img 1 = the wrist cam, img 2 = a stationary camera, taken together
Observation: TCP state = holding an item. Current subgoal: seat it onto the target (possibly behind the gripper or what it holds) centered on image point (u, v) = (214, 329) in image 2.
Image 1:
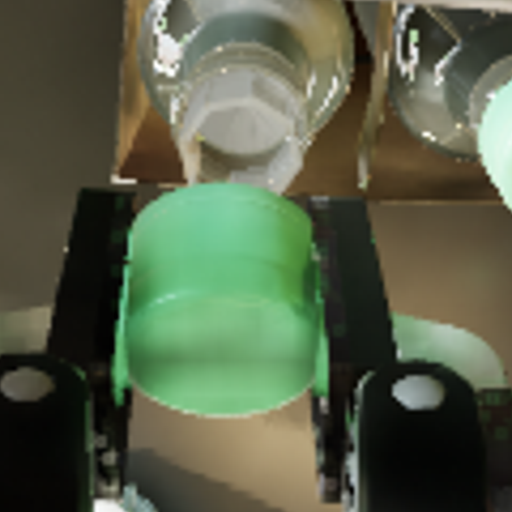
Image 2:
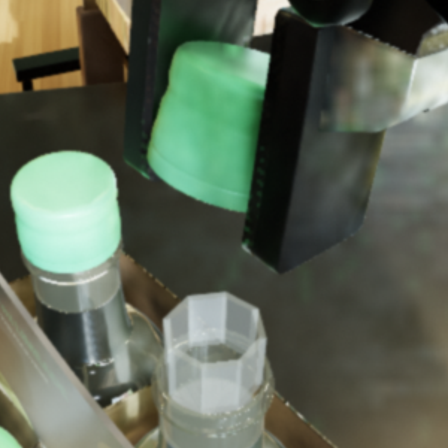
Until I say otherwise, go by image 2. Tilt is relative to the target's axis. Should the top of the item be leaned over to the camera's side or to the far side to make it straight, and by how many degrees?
To the camera's side, 16 degrees.
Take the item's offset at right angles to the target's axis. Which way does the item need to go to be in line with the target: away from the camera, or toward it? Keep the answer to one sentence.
It needs to go away from the camera.
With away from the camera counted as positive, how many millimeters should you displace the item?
1 mm
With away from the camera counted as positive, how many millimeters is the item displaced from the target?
-1 mm
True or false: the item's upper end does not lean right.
false
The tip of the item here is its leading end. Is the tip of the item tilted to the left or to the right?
The tip is tilted to the left.
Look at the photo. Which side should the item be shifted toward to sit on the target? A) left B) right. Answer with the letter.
A
